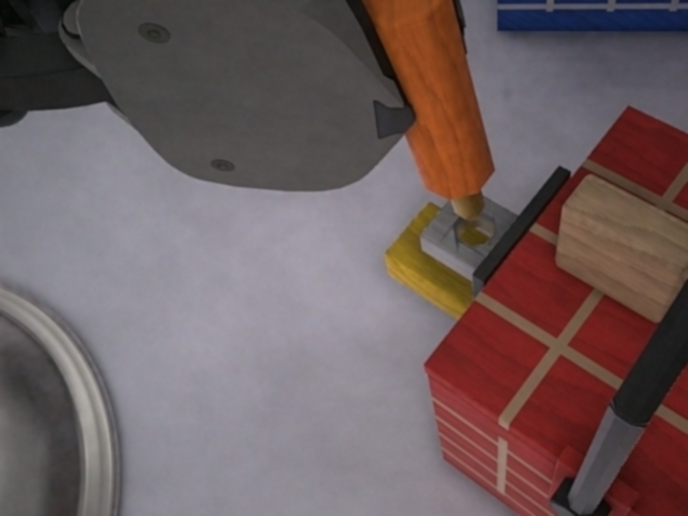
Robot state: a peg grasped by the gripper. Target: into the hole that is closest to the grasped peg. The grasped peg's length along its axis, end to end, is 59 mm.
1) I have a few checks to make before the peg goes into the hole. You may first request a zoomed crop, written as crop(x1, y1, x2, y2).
crop(370, 130, 600, 360)
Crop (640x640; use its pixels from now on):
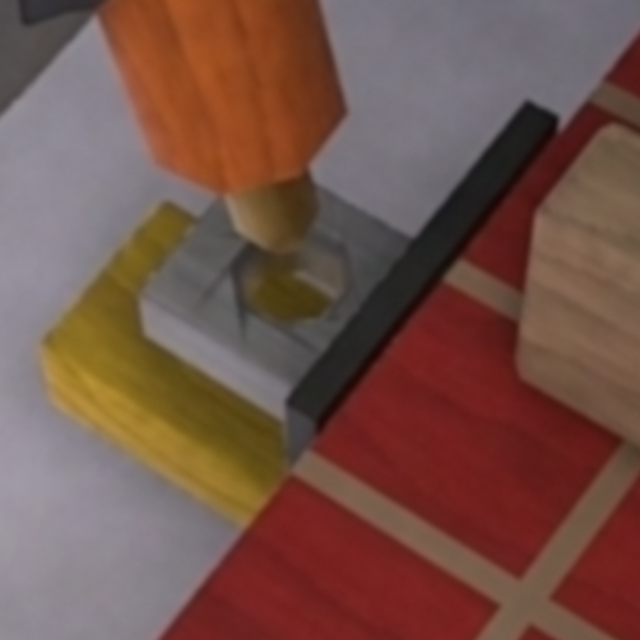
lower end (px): (284, 236)
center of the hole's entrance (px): (291, 274)
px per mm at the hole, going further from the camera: 11.2
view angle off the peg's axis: 34 degrees
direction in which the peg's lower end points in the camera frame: [0.30, 0.49, 0.82]
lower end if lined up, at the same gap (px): (288, 193)
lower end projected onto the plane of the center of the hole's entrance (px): (287, 316)
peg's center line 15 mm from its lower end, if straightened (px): (280, 118)
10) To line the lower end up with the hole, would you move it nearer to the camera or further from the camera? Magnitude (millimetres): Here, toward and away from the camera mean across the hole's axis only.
3.6 mm further
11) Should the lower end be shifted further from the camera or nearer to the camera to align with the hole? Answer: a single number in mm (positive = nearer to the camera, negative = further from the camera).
-3.6
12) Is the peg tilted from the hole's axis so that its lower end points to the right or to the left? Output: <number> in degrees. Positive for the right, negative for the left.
9
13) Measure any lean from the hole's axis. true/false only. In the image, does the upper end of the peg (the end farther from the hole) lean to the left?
true
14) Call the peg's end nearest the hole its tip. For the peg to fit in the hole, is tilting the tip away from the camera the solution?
Yes
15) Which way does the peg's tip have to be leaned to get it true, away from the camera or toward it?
Away
